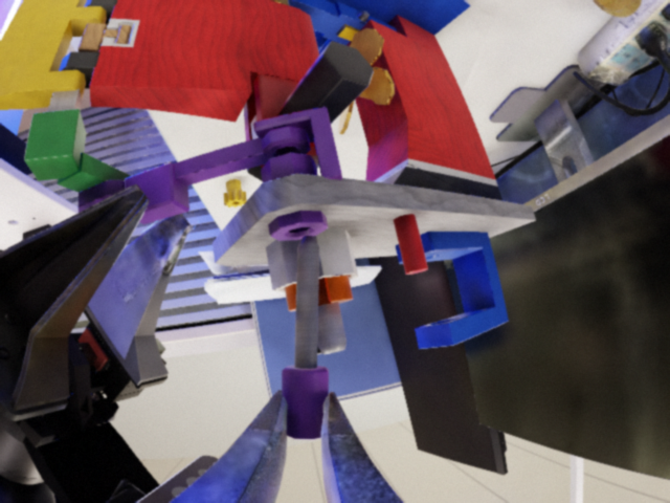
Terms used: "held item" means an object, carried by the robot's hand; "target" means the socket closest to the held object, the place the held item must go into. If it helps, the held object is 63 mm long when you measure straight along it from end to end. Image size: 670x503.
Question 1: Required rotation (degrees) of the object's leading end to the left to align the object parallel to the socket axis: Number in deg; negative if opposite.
12
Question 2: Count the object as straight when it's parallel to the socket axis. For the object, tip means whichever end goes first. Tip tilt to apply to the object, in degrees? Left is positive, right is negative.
+12°
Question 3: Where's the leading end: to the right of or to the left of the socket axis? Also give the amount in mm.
3 mm right
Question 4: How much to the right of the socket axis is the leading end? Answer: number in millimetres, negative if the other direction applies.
3
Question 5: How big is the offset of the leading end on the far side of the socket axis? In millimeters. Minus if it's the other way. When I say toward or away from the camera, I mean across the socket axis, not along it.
-1
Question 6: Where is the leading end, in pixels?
(309, 236)
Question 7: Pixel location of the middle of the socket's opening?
(299, 232)
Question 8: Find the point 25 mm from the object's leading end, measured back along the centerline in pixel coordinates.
(306, 315)
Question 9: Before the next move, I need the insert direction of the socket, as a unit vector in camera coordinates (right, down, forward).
[-0.19, -0.96, 0.20]
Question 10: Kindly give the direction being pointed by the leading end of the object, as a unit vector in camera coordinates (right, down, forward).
[0.01, -0.98, 0.21]
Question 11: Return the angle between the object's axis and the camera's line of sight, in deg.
75
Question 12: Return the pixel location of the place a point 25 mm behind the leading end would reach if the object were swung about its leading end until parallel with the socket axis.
(323, 313)
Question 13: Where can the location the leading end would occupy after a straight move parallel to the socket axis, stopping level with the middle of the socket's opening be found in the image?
(307, 230)
